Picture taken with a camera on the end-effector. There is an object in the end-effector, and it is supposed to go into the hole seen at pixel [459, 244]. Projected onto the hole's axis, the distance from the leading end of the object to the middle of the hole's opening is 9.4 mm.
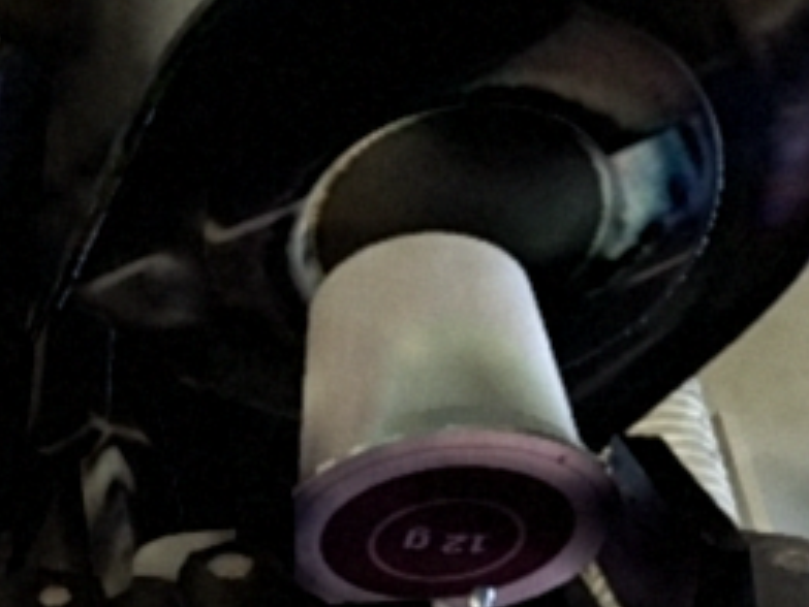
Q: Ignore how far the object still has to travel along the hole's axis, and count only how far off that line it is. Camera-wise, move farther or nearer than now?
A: Nearer
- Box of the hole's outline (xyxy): [296, 105, 625, 353]
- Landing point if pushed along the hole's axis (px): (413, 272)
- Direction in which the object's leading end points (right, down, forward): [-0.03, -0.85, 0.52]
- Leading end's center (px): (418, 313)
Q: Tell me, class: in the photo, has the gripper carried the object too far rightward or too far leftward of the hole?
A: It has carried it too far leftward.
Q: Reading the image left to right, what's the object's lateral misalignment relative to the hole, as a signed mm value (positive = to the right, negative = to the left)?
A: -8.3 mm
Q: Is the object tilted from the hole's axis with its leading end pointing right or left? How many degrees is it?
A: 1° right
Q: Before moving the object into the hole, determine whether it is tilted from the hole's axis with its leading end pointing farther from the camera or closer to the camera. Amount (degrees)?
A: 0°
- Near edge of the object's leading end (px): (403, 232)
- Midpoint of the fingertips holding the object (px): (439, 491)
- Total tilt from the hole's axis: 1°
